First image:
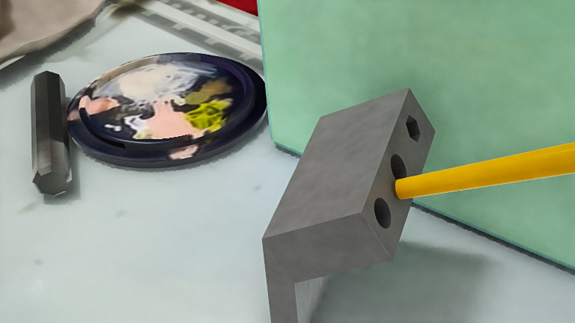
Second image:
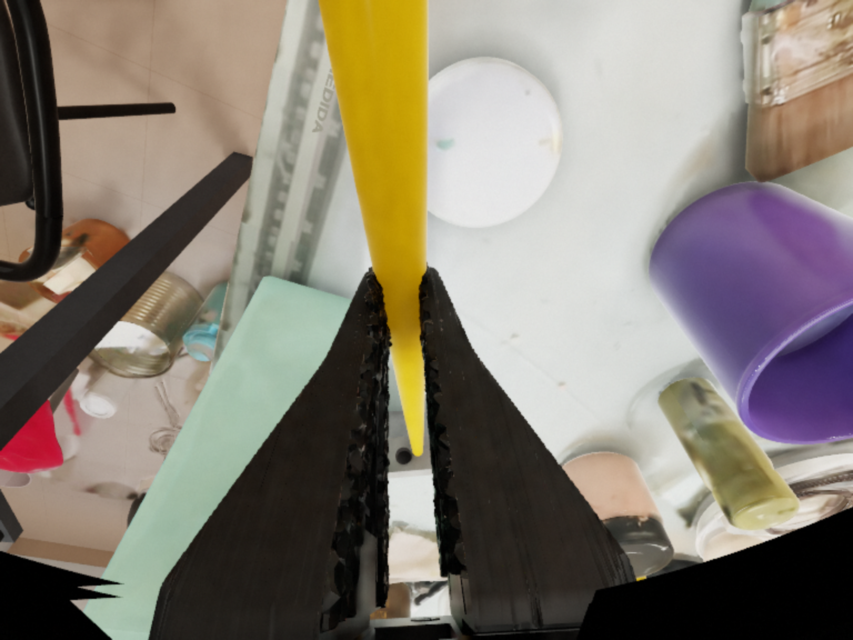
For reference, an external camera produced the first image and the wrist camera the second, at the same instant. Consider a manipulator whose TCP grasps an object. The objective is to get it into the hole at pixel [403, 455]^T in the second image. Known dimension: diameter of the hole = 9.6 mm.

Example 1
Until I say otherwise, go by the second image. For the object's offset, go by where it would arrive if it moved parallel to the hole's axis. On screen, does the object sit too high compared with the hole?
Yes
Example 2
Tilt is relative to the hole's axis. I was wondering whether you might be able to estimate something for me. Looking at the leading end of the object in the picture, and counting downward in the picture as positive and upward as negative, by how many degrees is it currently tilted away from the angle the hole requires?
+6.2°
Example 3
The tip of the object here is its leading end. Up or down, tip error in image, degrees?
Down 6.2°
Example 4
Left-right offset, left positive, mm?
-8.1 mm
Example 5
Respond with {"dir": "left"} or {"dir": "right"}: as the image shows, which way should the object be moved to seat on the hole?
{"dir": "left"}
